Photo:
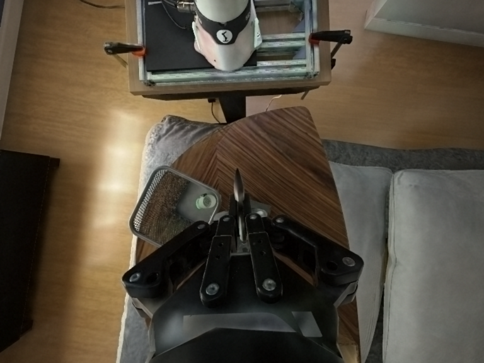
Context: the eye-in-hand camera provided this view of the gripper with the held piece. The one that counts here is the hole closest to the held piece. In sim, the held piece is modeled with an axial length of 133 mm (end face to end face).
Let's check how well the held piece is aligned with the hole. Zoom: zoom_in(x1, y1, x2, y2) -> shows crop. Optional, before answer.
zoom_in(190, 210, 290, 310)
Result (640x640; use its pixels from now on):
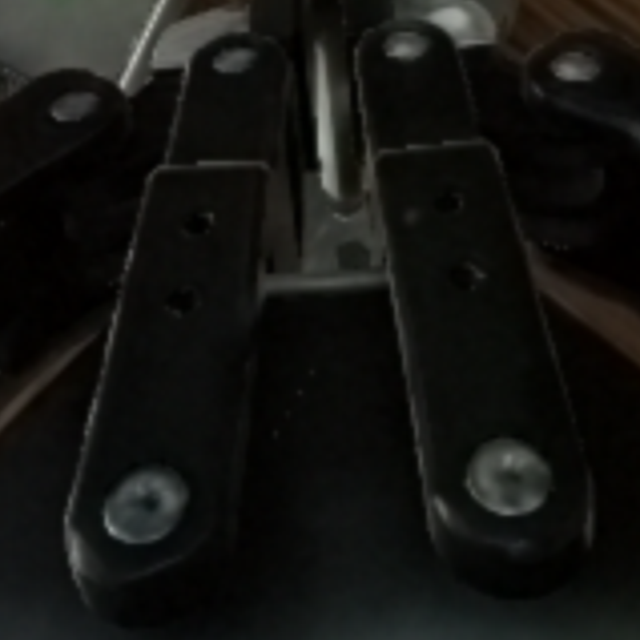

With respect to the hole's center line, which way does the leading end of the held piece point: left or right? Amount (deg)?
0 degrees

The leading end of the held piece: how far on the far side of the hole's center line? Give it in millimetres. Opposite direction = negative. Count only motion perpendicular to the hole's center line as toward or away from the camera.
-3

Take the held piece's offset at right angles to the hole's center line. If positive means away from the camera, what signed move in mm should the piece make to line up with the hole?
+3 mm

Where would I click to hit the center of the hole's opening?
(351, 260)

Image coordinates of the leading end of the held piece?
(346, 205)

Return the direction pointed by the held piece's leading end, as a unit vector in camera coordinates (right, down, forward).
[0.05, 0.65, 0.76]

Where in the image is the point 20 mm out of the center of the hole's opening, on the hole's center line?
(348, 223)

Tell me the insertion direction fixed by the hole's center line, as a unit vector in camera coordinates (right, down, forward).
[0.05, 0.66, 0.75]

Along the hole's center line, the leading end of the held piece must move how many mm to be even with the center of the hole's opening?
36 mm

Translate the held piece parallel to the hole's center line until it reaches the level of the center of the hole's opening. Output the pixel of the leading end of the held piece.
(353, 273)

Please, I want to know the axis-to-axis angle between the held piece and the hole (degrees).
1
